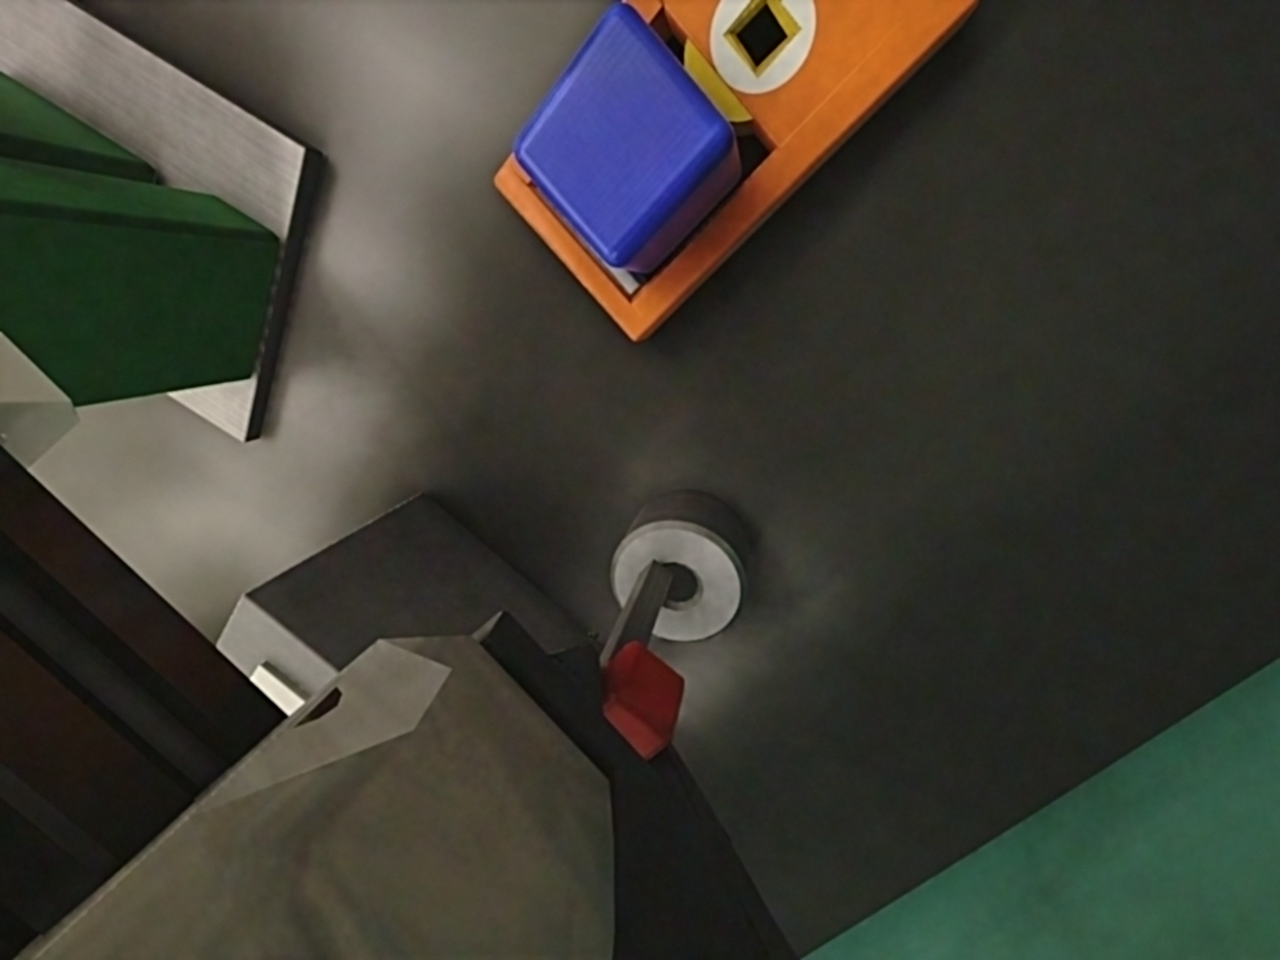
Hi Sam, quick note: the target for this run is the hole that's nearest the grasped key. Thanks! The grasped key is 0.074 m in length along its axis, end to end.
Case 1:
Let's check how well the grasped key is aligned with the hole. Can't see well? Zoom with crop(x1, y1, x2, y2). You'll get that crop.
crop(570, 500, 740, 670)
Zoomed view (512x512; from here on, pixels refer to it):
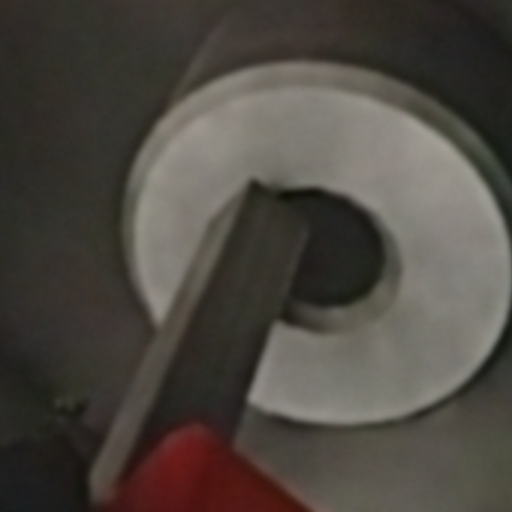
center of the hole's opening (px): (318, 261)
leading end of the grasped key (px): (260, 220)
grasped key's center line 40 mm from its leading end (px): (155, 475)
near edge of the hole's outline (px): (342, 197)
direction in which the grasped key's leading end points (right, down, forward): [0.24, -0.35, 0.91]
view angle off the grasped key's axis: 33°
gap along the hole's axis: 1.7 mm
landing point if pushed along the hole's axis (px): (263, 212)
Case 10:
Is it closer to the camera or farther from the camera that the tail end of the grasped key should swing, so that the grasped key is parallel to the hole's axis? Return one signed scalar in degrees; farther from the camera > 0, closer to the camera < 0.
-1
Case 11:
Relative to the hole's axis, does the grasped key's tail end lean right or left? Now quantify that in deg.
0°
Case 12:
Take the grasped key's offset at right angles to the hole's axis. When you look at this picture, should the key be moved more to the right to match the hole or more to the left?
right
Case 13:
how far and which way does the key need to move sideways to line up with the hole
7.1 mm right
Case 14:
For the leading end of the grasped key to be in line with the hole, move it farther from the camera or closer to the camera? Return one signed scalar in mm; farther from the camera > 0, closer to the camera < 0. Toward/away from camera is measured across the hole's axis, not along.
+3.3
